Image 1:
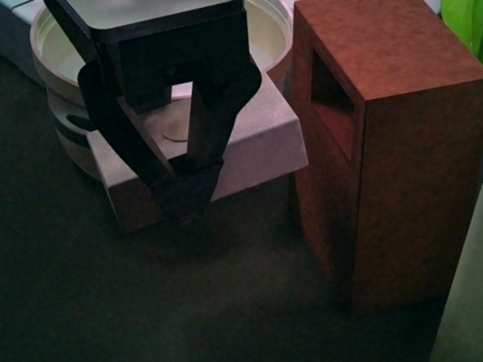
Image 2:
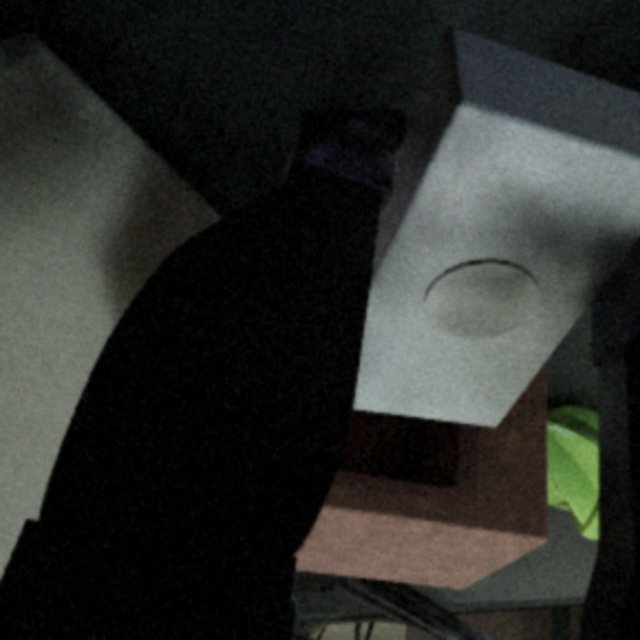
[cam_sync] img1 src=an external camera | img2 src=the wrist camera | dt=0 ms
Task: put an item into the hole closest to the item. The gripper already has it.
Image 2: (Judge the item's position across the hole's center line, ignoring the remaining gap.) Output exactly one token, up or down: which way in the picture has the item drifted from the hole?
up
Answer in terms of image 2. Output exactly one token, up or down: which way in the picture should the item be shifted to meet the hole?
down
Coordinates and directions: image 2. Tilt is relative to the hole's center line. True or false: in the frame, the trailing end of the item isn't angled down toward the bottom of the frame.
True
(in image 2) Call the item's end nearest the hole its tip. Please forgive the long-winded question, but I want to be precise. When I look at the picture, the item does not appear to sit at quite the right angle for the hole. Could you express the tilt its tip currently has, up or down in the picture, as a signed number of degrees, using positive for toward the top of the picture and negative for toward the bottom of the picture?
-11°
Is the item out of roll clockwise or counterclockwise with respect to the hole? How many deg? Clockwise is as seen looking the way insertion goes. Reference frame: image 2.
4° counterclockwise
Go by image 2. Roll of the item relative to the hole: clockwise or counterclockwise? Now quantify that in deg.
4° counterclockwise
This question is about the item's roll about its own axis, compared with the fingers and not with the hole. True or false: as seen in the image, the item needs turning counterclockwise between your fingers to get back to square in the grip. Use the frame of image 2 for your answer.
False
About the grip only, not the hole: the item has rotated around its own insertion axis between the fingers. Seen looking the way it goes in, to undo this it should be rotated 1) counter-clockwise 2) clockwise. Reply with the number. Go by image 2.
2
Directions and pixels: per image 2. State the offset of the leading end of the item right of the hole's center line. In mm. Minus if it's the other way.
+1
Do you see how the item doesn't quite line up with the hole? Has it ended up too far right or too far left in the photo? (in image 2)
It's ended up too far right.
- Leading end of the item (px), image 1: (286, 116)
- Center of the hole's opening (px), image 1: (331, 103)
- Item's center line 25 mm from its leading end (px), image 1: (224, 139)
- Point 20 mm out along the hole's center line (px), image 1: (280, 112)
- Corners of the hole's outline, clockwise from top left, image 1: (313, 47), (354, 104), (350, 161), (310, 101)
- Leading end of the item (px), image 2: (406, 372)
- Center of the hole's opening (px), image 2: (372, 418)
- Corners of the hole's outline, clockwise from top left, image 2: (288, 347), (463, 385), (456, 489), (263, 458)
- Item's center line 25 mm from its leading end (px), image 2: (452, 294)
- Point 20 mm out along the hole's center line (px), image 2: (403, 380)
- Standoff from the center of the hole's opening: 17 mm
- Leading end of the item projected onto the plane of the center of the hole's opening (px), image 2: (380, 404)
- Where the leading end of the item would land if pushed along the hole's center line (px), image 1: (329, 109)
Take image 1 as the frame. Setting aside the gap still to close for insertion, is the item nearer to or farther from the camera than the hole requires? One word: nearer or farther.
farther
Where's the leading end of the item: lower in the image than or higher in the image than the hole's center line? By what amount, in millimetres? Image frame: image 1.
2 mm lower
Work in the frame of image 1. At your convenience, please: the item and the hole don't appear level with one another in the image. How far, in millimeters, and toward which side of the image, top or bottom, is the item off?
Toward the bottom, 2 mm
